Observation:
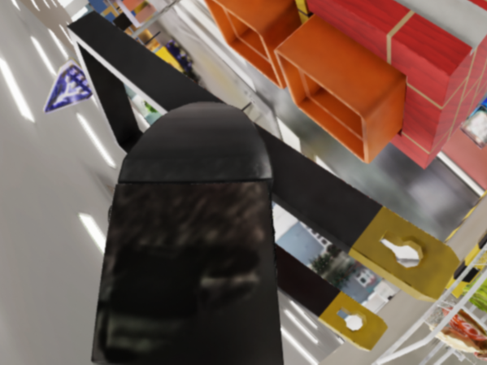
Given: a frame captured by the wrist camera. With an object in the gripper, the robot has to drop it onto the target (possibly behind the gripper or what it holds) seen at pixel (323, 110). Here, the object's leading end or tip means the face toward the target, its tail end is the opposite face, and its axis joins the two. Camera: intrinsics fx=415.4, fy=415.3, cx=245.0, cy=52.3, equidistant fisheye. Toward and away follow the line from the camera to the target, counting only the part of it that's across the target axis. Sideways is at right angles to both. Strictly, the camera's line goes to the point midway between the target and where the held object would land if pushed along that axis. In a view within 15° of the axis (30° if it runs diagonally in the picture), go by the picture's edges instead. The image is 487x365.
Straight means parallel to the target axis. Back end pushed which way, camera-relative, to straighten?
Away from the camera.
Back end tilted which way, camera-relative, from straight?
Toward the camera.
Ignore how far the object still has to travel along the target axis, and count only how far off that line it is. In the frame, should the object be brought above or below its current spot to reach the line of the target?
Below
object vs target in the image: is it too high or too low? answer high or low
high
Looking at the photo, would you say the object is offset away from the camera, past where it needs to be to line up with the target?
Yes
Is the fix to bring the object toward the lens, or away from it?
Toward the lens, 9 mm.
